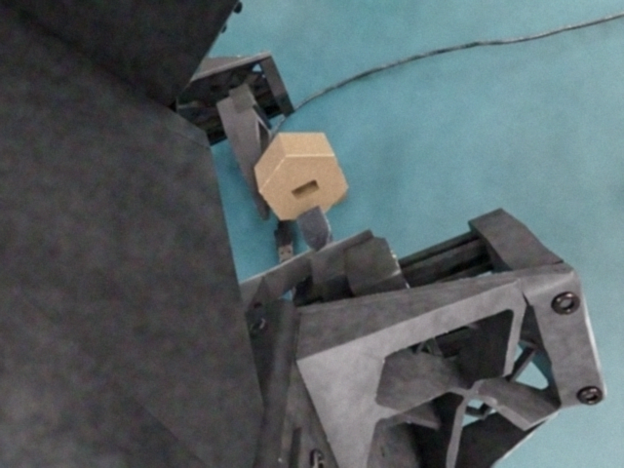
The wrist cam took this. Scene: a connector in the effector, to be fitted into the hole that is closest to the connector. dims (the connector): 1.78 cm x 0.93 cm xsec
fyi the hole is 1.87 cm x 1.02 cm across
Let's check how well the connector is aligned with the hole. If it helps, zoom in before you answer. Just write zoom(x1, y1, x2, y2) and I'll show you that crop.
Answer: zoom(260, 170, 360, 270)
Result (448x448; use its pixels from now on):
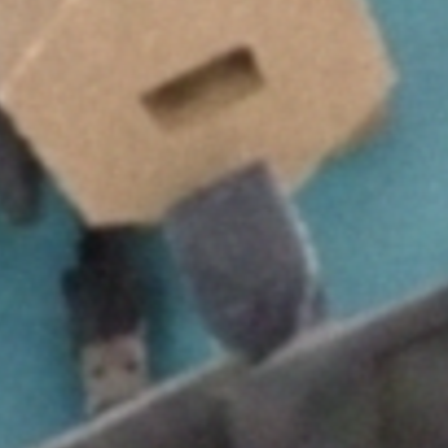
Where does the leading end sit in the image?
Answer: (221, 197)
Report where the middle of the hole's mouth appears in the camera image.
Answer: (204, 90)
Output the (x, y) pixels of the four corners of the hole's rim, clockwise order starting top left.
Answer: (136, 95), (246, 41), (270, 86), (163, 137)
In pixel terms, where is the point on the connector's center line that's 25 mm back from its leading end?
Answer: (274, 331)
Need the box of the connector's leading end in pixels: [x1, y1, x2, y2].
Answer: [156, 152, 285, 239]
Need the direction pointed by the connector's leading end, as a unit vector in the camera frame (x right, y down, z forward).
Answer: [-0.29, -0.77, 0.57]
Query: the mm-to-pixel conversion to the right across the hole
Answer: 6.5
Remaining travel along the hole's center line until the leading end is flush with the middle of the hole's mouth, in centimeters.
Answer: 2.2 cm
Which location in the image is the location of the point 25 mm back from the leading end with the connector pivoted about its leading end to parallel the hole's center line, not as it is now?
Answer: (265, 321)
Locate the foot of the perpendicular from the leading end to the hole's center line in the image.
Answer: (237, 183)
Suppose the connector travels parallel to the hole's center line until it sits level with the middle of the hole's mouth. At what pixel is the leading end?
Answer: (189, 104)
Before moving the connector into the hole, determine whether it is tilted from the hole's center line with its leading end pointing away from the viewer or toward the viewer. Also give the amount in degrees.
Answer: Toward, 6°
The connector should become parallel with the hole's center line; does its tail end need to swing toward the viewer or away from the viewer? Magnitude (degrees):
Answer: Toward, 6°
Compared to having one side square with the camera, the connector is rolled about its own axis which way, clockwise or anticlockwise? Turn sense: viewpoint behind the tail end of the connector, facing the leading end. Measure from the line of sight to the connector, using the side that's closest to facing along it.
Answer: Anticlockwise
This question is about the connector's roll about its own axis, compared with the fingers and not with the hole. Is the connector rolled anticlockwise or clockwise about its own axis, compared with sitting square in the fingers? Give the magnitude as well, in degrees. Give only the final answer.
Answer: Clockwise, 2°
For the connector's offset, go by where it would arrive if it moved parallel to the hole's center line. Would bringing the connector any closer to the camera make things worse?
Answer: No
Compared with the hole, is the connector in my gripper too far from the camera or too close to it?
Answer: It's too far from the camera.
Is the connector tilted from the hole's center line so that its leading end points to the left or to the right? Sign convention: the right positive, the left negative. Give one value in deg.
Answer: -2
